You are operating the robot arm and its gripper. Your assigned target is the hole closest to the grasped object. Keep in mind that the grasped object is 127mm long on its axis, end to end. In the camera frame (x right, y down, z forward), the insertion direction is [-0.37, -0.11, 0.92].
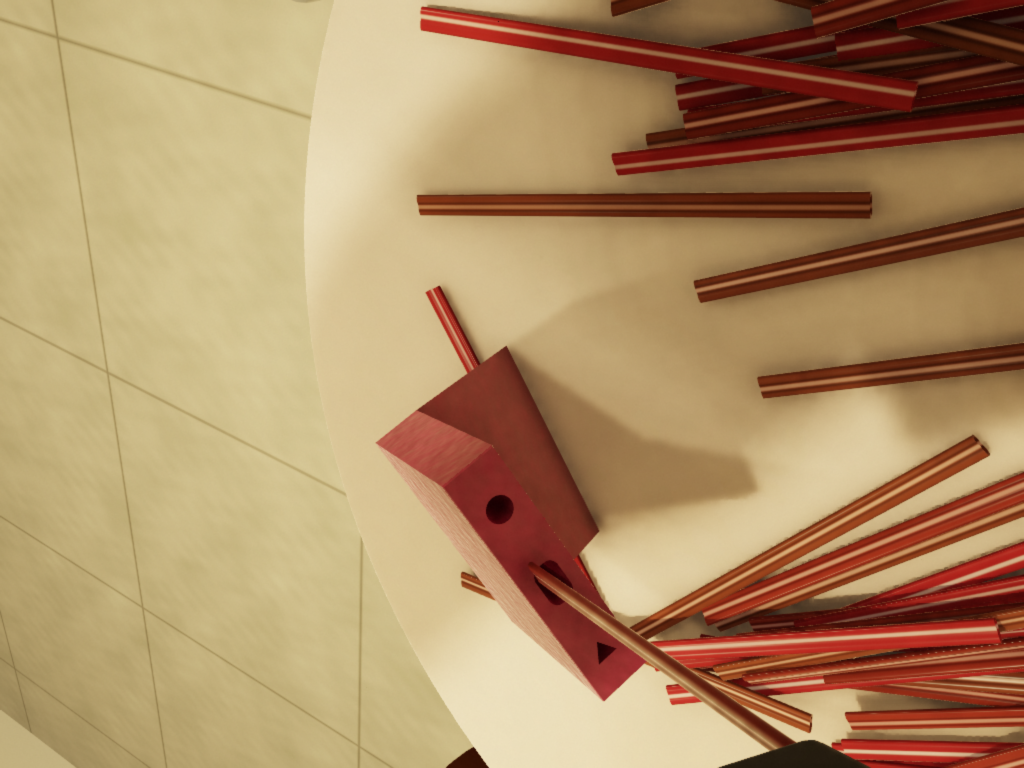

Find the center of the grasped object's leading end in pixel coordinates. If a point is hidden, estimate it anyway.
(537, 573)

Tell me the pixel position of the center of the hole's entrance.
(553, 582)

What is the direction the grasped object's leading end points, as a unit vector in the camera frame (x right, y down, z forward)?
[-0.29, -0.04, 0.96]

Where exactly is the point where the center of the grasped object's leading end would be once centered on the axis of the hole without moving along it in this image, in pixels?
(555, 584)

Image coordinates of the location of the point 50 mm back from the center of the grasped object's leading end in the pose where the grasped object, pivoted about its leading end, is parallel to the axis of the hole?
(653, 656)

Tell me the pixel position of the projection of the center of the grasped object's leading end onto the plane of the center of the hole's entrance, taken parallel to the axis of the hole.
(535, 571)

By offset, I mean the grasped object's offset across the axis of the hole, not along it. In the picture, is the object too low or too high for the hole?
It's too high in the picture.

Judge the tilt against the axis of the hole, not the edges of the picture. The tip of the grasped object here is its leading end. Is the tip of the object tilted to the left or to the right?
The tip is tilted to the right.

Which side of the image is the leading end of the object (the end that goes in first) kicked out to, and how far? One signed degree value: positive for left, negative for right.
-5°

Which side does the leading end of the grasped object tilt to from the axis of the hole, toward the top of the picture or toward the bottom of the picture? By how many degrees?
Down, 4°

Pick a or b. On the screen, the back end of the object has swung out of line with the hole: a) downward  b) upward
b

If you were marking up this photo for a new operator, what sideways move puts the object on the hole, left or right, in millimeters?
Right, 4.4 mm
